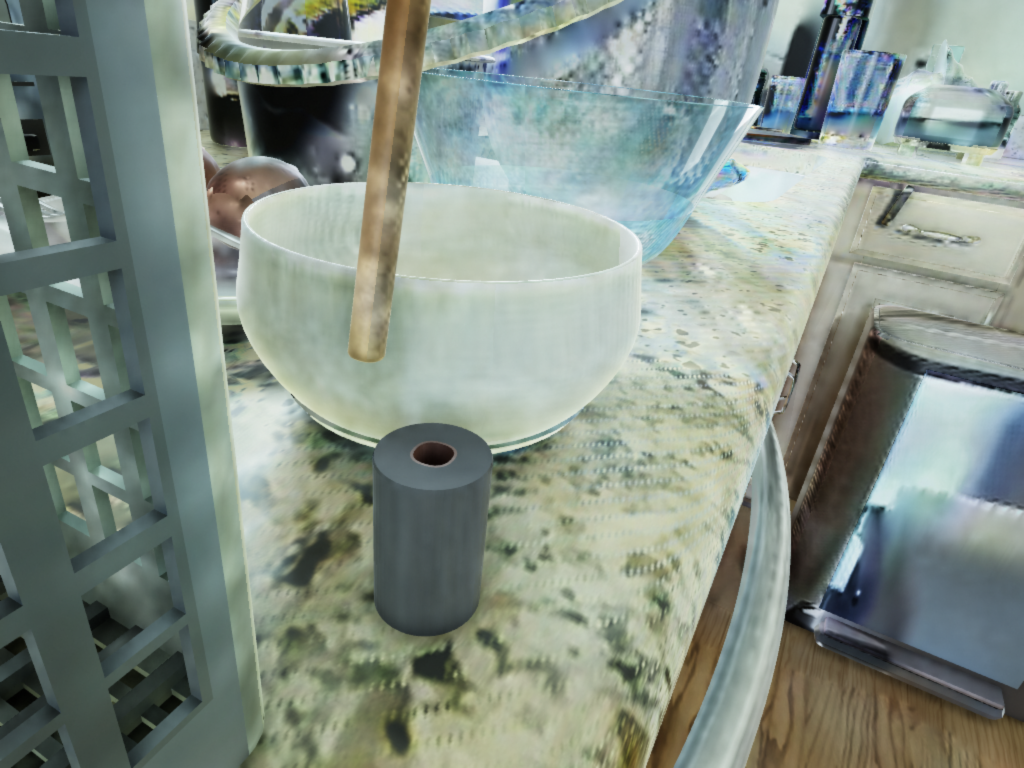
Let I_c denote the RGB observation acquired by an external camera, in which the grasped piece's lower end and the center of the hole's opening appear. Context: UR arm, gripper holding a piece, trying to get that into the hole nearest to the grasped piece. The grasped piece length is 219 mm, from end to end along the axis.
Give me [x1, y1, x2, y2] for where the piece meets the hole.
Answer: [120, 220, 520, 620]
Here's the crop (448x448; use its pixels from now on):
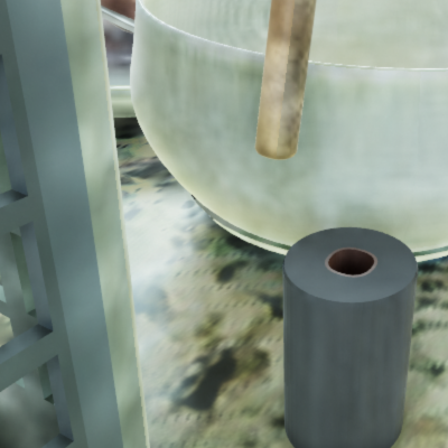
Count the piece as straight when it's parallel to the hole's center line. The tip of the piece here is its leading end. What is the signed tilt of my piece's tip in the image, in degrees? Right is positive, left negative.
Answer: -7°
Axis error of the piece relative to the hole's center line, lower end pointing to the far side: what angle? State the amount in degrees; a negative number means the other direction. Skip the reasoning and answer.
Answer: -10
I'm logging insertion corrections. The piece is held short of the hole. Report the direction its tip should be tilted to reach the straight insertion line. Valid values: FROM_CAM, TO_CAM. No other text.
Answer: FROM_CAM
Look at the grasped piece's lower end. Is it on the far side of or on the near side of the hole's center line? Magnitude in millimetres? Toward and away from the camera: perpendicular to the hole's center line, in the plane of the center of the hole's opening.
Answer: near side, 5 mm
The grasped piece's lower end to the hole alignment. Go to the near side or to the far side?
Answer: far side
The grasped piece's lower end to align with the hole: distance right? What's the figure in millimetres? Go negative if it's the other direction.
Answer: +11
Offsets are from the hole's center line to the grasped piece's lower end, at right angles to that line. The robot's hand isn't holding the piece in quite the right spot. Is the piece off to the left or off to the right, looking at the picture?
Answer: It's off to the left.
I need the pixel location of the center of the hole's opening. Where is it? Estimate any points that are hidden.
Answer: [351, 261]
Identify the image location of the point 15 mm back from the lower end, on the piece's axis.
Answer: [288, 42]
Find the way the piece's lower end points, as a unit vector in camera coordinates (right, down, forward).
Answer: [-0.18, 0.94, 0.27]
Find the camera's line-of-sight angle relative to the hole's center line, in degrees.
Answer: 56°
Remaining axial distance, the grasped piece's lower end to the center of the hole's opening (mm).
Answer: 21 mm
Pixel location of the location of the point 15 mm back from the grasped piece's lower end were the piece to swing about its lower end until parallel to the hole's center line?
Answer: [273, 45]
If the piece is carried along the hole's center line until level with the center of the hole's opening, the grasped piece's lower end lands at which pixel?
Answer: [277, 282]
